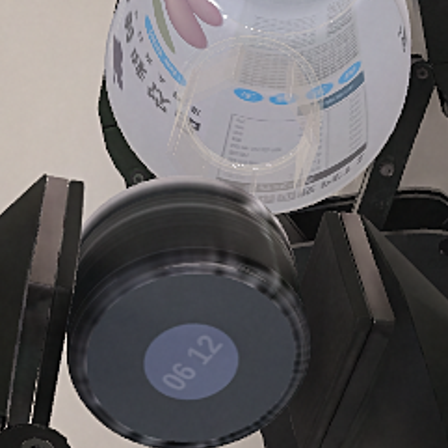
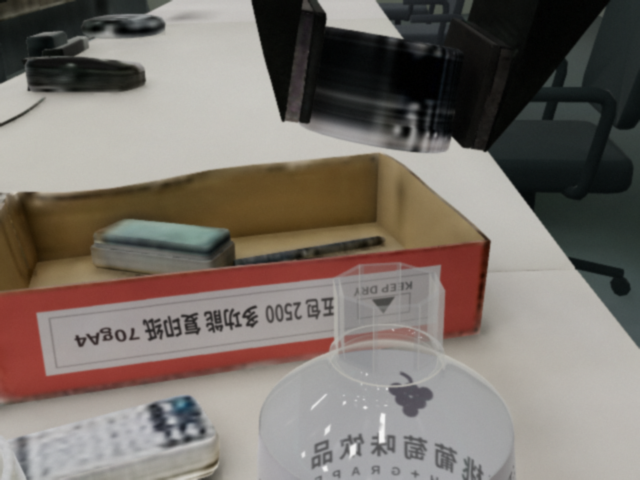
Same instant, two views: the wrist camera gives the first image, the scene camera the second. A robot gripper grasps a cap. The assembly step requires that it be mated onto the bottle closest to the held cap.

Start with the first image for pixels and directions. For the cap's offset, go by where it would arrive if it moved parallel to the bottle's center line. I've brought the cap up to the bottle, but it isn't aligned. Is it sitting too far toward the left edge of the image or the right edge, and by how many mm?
The left edge, 4.6 mm

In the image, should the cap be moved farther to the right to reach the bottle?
Yes

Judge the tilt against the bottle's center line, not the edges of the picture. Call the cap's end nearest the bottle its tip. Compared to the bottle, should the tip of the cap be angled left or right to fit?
Right.

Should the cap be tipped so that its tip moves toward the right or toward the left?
Its tip should move toward the right.

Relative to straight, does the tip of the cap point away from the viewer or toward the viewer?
away

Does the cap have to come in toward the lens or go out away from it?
in

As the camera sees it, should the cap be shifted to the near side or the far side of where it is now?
the near side

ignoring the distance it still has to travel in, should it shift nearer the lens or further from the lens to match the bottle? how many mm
nearer the lens, 3.8 mm
